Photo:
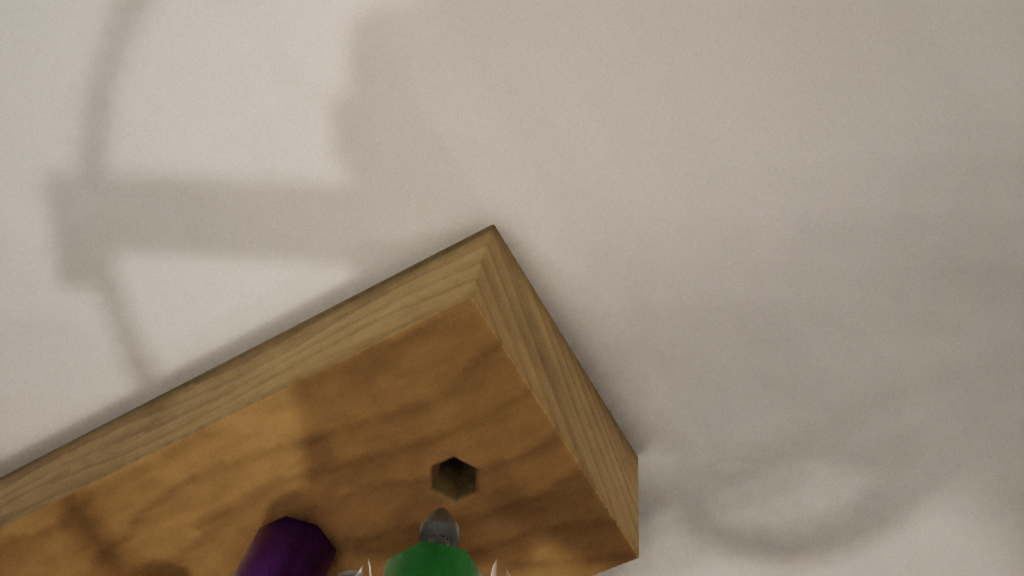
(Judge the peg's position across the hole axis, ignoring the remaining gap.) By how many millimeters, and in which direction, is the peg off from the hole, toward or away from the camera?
2.9 mm toward the camera
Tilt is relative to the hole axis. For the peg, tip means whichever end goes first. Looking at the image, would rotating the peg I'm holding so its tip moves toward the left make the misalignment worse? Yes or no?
Yes
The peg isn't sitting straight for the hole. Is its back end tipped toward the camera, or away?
Toward
